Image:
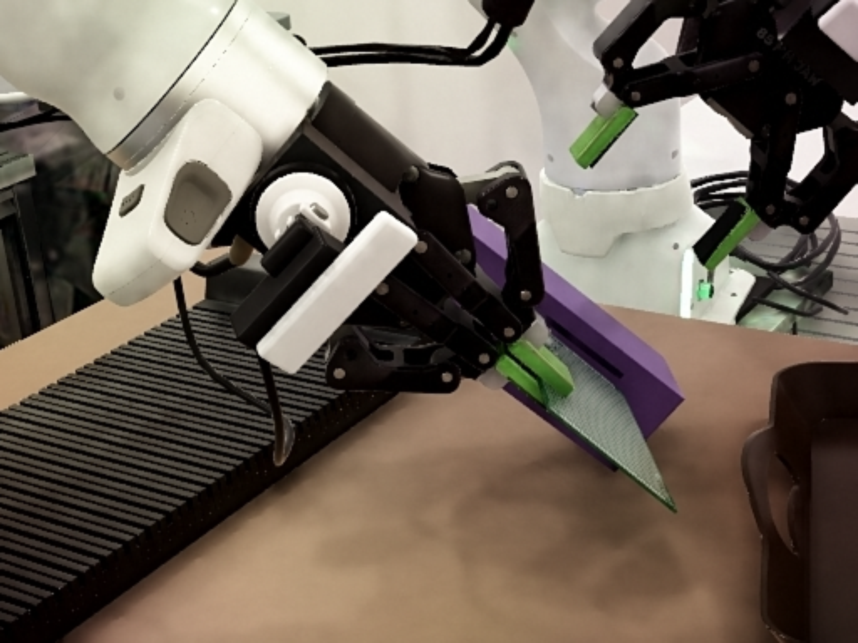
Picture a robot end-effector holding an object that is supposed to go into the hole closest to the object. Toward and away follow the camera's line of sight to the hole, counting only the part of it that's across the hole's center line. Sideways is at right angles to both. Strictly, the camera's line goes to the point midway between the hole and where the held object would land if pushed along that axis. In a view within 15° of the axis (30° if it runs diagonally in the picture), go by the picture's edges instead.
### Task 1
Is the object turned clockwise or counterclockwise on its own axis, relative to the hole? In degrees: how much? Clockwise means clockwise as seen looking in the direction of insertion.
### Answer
2.3° clockwise
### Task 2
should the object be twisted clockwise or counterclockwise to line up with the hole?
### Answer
counterclockwise
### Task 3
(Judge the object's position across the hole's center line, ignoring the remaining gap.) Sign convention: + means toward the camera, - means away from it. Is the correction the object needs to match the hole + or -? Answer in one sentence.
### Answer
The correction is -.
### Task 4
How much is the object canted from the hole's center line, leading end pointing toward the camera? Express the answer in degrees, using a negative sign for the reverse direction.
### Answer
1.5
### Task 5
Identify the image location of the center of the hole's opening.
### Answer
[564, 332]
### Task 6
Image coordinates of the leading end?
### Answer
[566, 348]
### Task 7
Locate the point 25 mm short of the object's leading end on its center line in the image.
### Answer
[575, 369]
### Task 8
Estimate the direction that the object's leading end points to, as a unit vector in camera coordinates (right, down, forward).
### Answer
[-0.09, -0.40, 0.91]
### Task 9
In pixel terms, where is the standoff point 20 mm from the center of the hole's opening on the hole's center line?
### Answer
[570, 347]
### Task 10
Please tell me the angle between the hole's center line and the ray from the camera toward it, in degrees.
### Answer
24.6
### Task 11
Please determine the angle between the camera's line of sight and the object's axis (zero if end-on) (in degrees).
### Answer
26.7
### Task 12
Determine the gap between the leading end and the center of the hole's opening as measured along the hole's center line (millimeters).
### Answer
25.3
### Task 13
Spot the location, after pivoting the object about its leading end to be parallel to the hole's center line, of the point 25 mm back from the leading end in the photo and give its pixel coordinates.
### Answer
[574, 368]
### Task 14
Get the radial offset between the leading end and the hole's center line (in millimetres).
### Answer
3.6
